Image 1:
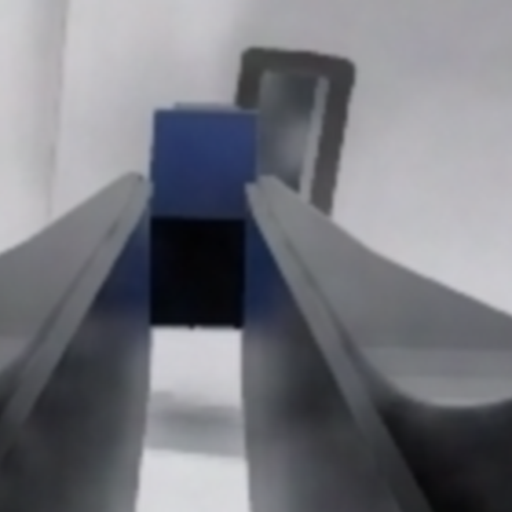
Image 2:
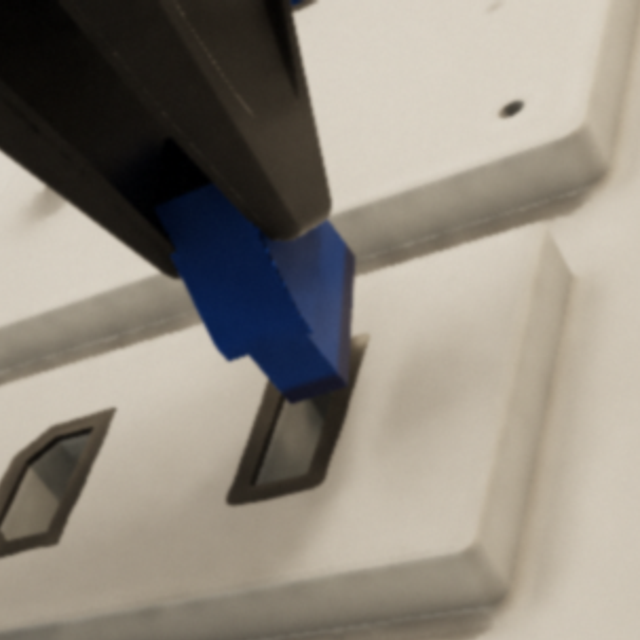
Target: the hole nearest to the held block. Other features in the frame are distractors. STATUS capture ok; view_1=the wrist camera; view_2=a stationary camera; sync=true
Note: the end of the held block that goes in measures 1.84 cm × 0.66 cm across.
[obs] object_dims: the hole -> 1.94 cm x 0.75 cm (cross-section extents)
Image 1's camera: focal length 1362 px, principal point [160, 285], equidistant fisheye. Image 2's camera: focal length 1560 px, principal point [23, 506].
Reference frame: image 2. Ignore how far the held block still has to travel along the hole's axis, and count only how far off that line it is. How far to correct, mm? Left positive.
7.4 mm
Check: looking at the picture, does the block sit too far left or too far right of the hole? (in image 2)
Too far right
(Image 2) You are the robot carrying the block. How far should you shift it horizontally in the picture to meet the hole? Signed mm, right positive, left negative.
-7.4 mm
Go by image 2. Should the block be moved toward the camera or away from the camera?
away from the camera
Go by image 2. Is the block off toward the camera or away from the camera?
toward the camera
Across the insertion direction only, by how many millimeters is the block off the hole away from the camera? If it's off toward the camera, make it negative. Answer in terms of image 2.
-4.3 mm
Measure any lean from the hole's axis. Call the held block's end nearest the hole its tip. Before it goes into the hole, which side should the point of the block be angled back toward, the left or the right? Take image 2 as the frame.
It should be angled back toward the left.
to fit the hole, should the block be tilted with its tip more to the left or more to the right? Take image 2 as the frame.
left
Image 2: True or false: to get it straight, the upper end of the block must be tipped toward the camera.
False
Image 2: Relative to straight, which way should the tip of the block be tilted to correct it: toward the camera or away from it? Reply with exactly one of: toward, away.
toward
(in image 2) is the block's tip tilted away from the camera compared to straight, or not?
yes
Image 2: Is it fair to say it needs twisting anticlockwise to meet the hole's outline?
No
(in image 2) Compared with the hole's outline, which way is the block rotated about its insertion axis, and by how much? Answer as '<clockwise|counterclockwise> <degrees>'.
counterclockwise 6
